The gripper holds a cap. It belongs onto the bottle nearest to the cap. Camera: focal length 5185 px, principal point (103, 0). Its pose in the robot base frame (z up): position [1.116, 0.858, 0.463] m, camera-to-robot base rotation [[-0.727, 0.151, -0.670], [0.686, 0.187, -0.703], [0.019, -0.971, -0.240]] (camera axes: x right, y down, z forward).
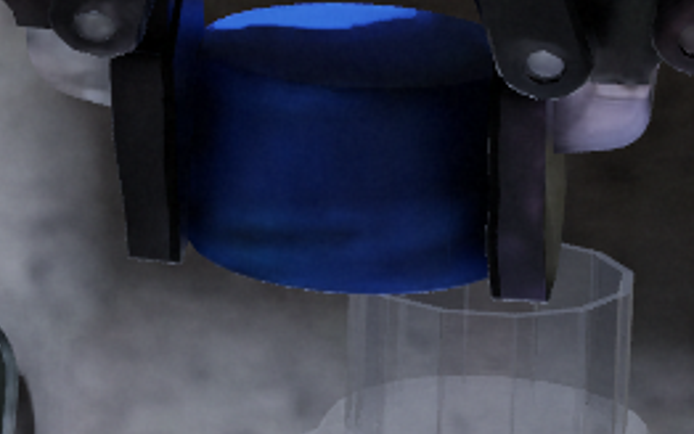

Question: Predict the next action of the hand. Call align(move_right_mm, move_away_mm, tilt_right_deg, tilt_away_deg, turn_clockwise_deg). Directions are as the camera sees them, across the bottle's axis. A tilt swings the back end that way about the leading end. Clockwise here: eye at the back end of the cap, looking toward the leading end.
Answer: align(17.8, 7.7, -1, 1, 0)
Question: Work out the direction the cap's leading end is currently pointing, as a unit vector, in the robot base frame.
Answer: [0.00, -0.02, -1.00]
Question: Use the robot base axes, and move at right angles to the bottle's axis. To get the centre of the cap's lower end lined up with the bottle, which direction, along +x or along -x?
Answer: -x
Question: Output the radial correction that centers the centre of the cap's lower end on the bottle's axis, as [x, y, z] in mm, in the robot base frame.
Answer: [-17.7, 7.9, 0.0]
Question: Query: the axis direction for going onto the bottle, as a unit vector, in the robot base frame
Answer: [0.00, 0.00, -1.00]
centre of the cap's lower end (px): (352, 245)
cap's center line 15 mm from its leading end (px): (357, 131)
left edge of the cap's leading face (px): (185, 236)
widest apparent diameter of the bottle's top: 283 px
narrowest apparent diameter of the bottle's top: 81 px
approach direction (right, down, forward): [-0.02, 0.97, 0.24]
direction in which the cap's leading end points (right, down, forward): [-0.03, 0.97, 0.26]
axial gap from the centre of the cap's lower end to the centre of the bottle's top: 5.3 mm
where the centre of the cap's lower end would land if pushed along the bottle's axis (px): (350, 286)
